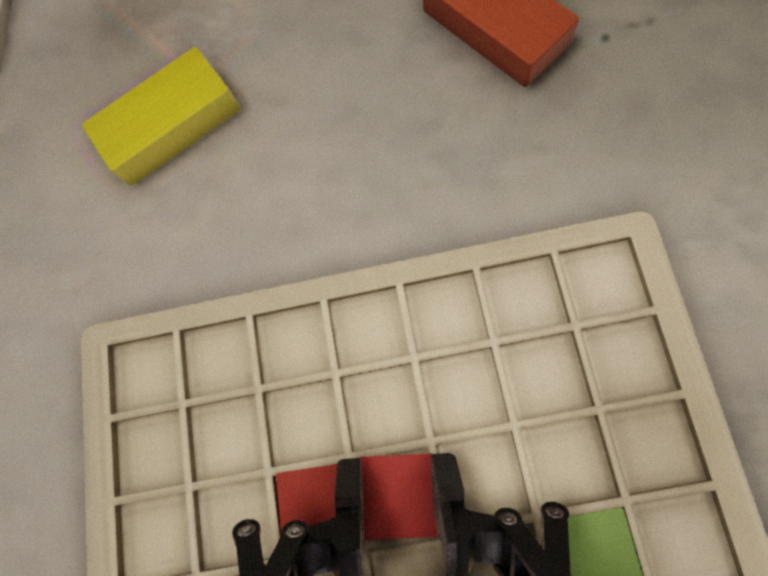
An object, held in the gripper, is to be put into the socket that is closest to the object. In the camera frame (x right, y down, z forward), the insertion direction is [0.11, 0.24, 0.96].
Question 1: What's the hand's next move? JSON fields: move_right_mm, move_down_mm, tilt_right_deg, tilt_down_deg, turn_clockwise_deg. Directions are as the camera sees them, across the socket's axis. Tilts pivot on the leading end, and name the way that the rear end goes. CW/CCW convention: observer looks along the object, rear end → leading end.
{"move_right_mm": 0.0, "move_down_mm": 0.1, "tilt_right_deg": -7, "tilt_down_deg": 1, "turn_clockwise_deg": -8}
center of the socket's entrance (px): [397, 493]
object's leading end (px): [397, 494]
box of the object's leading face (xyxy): [358, 452, 438, 538]
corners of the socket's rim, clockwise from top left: [352, 460], [428, 446], [444, 528], [366, 543]
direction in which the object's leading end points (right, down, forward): [-0.01, 0.26, 0.97]
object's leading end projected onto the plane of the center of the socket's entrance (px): [397, 493]
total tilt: 7°
